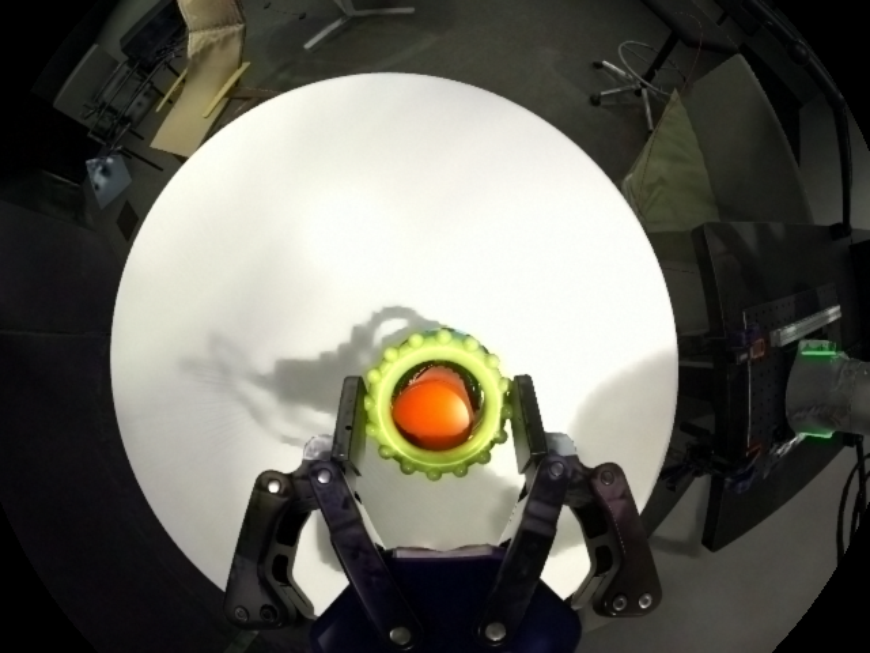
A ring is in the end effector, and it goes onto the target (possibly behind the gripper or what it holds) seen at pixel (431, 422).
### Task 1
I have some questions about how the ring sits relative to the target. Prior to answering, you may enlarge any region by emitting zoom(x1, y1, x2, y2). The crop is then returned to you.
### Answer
zoom(320, 310, 540, 530)
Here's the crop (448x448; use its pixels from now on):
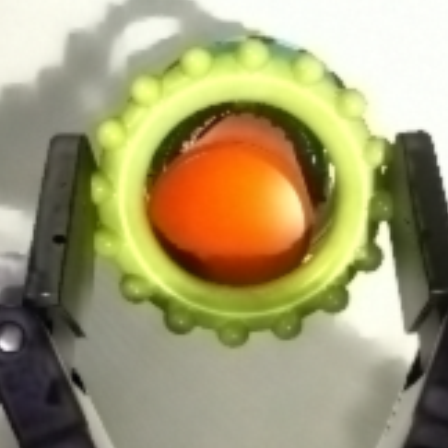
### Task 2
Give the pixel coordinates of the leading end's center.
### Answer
(240, 191)
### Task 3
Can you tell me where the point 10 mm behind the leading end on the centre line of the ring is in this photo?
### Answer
(241, 199)
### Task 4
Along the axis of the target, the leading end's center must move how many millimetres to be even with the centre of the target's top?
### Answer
Can't tell exactly from nearly end-on: roughly 0 to 15 mm. A look from the side would help.
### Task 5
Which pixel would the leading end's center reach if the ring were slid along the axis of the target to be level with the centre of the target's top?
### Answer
(240, 188)
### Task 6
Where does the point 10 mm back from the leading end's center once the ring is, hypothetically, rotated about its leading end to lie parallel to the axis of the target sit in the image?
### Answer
(237, 200)
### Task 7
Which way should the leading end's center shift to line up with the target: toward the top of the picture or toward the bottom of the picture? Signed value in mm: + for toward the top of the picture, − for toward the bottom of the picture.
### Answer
-10
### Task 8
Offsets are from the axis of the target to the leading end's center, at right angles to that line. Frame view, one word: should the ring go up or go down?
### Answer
down
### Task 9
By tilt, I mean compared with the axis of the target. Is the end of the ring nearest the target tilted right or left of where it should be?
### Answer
left
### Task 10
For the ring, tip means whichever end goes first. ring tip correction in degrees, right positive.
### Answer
5
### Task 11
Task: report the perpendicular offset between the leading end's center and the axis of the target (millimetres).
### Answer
10
